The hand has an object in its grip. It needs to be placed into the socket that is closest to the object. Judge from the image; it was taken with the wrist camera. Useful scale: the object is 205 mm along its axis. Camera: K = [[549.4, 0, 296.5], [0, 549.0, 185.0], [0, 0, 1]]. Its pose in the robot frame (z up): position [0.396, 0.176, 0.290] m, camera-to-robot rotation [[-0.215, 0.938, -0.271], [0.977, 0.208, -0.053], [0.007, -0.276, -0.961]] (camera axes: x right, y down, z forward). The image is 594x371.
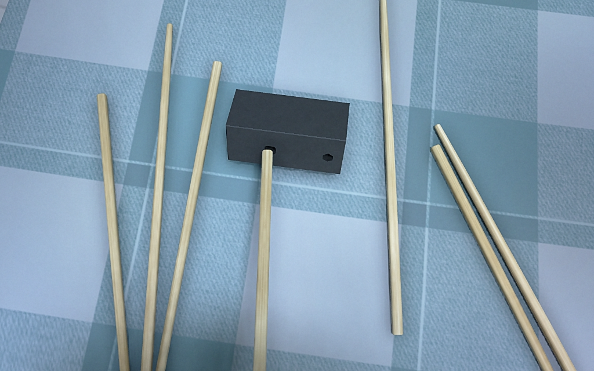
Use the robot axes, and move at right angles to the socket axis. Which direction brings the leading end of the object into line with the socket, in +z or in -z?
-z
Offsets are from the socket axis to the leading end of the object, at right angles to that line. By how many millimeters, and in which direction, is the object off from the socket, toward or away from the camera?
6 mm toward the camera
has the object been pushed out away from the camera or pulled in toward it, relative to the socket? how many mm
pulled in toward the camera, 6 mm
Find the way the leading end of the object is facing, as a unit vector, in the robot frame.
[-0.90, -0.20, -0.40]
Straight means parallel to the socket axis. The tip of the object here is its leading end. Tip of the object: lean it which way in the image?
Right
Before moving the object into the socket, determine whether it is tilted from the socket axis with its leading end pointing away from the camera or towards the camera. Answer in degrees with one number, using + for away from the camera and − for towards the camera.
1.5
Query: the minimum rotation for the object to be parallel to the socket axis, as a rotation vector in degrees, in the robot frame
[3, 1, -7]
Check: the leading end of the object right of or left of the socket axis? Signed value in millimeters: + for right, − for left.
-1
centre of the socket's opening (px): [270, 150]
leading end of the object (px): [267, 152]
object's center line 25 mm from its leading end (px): [266, 192]
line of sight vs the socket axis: 48.0°
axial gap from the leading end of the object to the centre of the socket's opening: 8 mm
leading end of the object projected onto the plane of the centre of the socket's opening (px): [269, 141]
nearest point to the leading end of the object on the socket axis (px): [267, 161]
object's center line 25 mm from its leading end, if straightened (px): [259, 191]
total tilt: 7.5°
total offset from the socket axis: 6 mm
